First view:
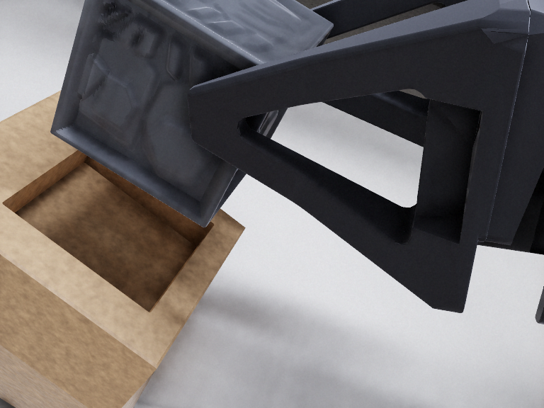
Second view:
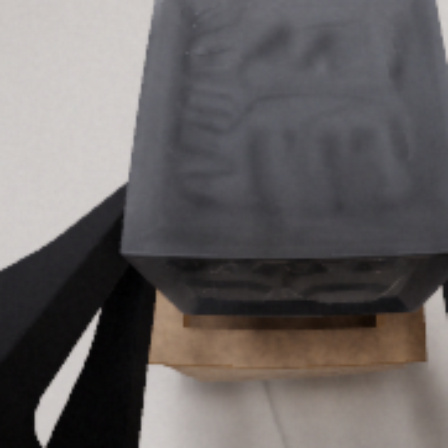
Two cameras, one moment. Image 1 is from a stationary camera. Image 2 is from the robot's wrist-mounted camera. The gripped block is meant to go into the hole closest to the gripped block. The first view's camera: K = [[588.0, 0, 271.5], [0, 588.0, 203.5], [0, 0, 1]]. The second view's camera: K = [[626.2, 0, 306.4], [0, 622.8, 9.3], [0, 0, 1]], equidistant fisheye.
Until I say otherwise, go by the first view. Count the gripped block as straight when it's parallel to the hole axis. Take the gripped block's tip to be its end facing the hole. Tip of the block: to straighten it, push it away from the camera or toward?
Toward

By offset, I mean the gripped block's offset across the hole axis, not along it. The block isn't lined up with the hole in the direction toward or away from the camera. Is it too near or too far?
Too far

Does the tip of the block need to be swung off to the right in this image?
No.

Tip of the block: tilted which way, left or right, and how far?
8° to the right

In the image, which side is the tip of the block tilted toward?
Right
